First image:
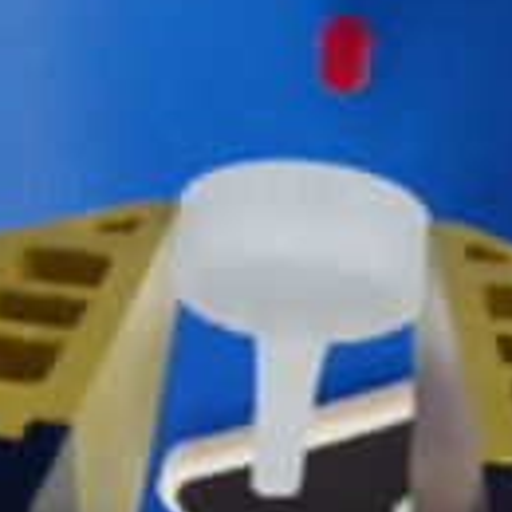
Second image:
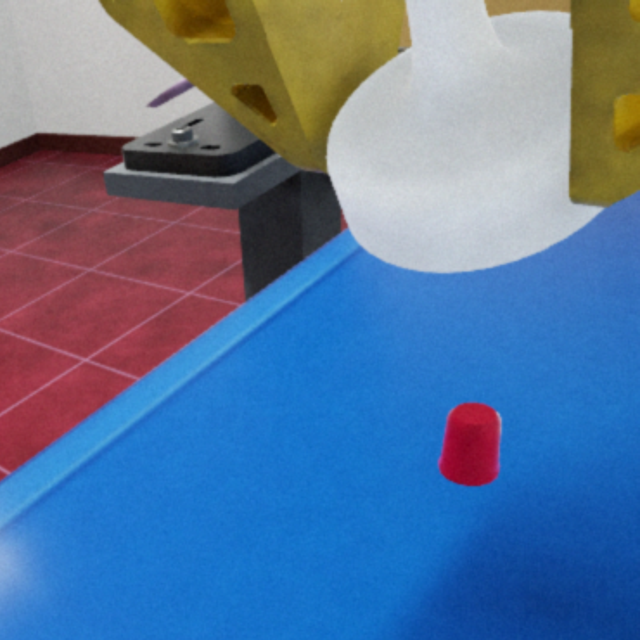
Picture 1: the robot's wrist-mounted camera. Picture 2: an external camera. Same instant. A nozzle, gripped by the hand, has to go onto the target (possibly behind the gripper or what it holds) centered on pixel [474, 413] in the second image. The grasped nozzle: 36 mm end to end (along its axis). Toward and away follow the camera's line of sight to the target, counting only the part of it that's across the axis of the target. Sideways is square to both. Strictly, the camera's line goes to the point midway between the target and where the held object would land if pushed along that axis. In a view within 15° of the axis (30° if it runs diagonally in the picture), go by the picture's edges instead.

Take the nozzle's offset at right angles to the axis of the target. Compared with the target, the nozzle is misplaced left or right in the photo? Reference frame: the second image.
Left

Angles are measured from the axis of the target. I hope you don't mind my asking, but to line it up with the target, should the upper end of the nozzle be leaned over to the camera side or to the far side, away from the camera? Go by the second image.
Far side

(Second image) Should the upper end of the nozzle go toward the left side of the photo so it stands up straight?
No

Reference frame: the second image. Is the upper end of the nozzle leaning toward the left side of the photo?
Yes

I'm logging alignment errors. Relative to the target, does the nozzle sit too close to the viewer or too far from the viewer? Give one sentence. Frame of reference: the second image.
It sits too far from the viewer.

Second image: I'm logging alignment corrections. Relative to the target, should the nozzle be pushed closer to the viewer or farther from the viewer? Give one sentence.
It should be pushed closer to the viewer.
